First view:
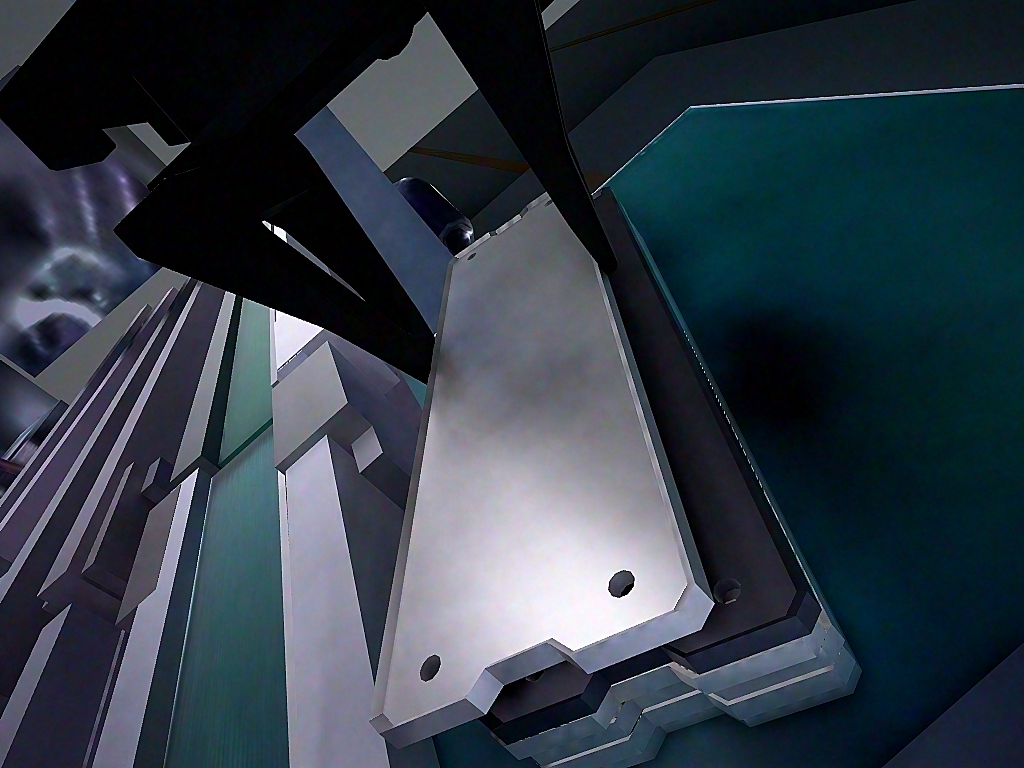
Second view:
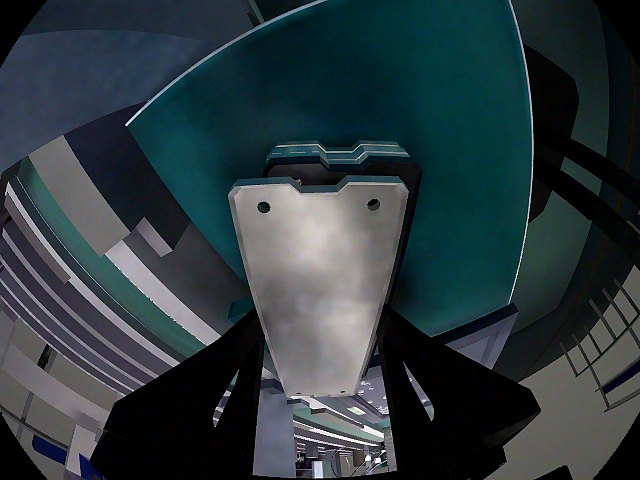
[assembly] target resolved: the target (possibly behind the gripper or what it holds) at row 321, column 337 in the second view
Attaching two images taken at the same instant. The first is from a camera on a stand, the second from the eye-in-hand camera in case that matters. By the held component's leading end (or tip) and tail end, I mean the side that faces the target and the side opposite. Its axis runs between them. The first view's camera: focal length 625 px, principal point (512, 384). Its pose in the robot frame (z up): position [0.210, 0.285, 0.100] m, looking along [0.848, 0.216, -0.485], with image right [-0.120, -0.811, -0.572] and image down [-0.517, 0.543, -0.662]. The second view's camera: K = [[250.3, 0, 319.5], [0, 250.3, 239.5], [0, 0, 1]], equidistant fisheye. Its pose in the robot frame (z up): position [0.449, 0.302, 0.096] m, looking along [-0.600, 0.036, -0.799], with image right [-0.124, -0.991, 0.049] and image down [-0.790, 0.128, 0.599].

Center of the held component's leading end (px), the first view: (520, 355)
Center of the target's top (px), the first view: (570, 354)
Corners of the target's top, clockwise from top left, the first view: (486, 268), (611, 185), (823, 613), (478, 743)
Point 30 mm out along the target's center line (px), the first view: (499, 261)
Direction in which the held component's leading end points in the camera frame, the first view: [0.58, 0.67, 0.47]
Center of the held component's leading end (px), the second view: (320, 338)
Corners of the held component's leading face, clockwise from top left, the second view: (229, 180), (406, 176), (354, 390), (286, 392)
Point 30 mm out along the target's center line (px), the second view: (343, 374)
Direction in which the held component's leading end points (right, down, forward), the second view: [-0.04, -0.59, 0.81]
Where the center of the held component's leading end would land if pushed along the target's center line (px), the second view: (319, 324)
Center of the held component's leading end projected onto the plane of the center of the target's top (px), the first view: (539, 378)
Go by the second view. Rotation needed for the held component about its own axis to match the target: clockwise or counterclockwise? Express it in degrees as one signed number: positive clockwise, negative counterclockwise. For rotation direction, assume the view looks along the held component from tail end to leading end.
-0.3
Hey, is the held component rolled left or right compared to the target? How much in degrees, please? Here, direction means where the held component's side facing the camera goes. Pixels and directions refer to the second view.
0.3 degrees right
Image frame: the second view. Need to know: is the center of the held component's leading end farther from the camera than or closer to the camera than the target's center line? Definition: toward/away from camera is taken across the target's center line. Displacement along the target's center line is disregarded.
Farther
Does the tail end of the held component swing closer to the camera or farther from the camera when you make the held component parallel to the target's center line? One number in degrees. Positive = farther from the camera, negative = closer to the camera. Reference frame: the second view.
1.0
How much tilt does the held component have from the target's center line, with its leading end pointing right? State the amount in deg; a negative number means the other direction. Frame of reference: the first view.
0.4
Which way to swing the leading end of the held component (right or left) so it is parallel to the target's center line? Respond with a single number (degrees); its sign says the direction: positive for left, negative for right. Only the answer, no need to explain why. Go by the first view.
0.4
